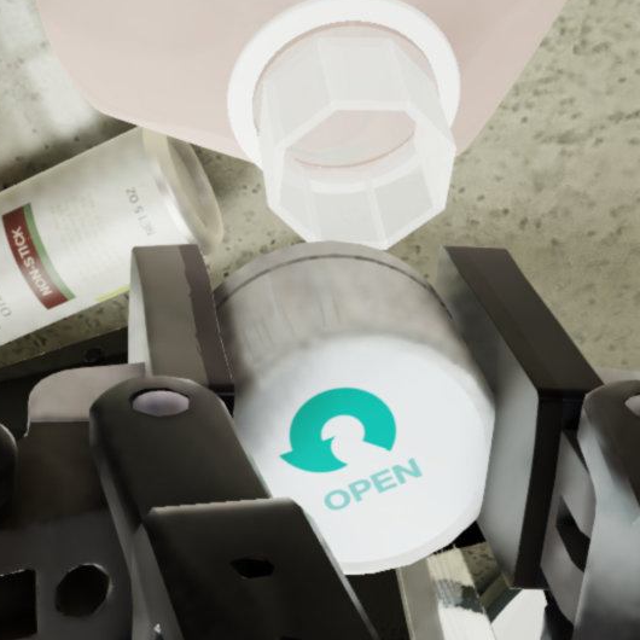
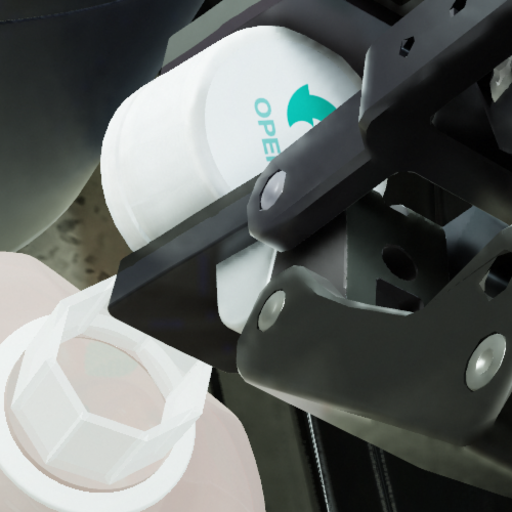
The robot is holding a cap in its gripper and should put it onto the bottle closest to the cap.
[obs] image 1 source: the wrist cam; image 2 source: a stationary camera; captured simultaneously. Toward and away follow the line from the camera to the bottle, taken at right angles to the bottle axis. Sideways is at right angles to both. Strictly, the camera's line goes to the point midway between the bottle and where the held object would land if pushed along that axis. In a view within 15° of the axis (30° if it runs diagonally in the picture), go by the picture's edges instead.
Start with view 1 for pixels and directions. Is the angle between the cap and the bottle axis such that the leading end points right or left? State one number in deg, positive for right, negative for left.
-4
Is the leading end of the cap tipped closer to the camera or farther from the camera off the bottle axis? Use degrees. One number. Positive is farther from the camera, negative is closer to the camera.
12
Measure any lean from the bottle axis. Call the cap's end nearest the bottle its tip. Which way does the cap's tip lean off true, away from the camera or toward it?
Away
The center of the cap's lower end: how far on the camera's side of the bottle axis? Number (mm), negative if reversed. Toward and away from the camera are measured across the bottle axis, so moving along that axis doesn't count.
-1
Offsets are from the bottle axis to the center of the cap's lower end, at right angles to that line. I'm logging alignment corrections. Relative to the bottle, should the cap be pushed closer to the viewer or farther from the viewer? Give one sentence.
It should be pushed closer to the viewer.
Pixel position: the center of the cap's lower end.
[318, 365]
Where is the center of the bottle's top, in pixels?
[360, 178]
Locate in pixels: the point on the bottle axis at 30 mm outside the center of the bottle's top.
[396, 319]
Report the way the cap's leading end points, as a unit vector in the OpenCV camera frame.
[0.03, -0.42, 0.91]
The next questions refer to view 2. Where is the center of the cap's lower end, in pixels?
[202, 187]
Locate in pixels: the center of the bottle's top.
[130, 356]
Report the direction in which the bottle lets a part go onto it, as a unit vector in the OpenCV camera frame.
[-0.31, 0.43, 0.85]
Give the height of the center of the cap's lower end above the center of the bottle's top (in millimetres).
34
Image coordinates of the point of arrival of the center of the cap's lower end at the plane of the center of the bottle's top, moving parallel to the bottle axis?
[120, 292]
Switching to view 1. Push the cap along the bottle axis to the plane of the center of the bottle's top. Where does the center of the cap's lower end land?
[288, 200]
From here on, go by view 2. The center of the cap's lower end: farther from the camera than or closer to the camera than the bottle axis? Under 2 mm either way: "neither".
Farther
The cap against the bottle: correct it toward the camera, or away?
toward the camera
